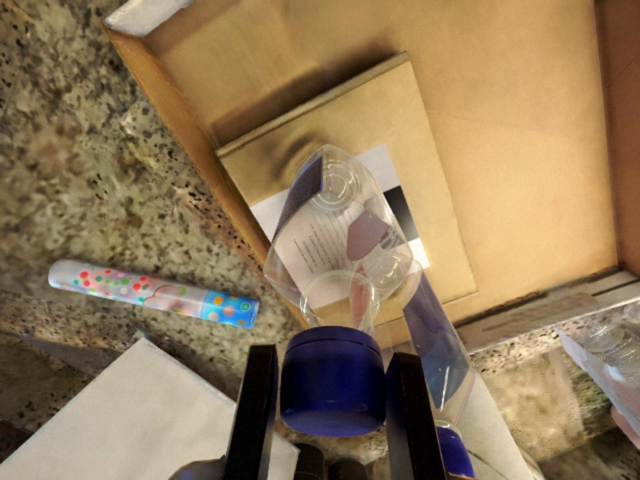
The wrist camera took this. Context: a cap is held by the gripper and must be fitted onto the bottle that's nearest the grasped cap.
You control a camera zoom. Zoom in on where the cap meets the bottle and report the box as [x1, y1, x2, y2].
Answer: [240, 260, 440, 460]
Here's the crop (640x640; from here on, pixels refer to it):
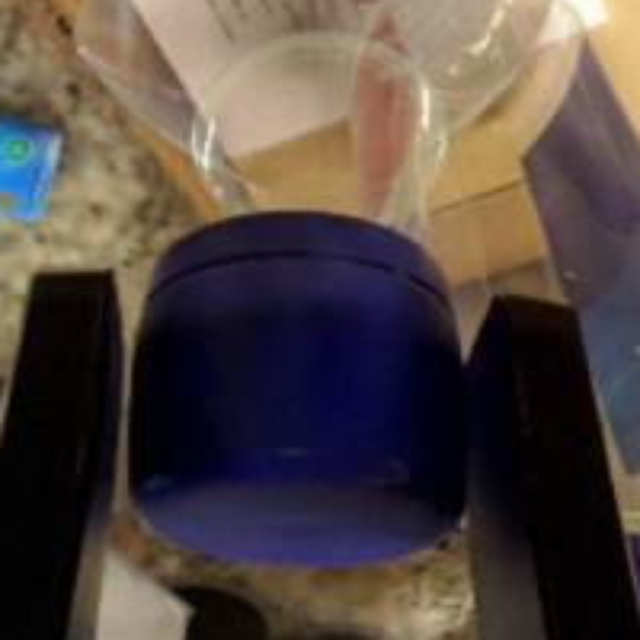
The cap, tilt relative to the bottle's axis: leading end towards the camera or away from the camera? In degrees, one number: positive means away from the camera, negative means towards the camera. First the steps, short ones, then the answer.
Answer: If it were straight, the cap would be seen about 46° from end-on
It's seen about 64° from end-on
Its tail end leans 64 - 46 = 18° away from the camera, so its leading end points towards the camera
=> -18
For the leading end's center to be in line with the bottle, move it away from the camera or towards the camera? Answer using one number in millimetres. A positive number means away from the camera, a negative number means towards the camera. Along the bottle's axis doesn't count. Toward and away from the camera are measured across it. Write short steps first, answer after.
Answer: Leading end at (297, 283), bottle at (324, 253)
Gap along the axis ≈ 7.6 mm
Pushed straight on, it lands at (295, 229)
Its miss has a component of 24.5 px towards the camera
Scale that way ≈ 6.95 px/mm
Offset = 24.5 / 6.95 = 3.5 mm
=> 3.5
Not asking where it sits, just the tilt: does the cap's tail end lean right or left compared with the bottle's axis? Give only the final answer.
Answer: Left
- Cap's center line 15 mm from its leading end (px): (296, 442)
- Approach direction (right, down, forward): [0.02, -0.45, 0.89]
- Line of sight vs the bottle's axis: 45 deg
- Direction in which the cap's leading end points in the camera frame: [0.03, -0.70, 0.71]
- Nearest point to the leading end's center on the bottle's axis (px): (328, 308)
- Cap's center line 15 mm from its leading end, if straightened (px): (300, 415)
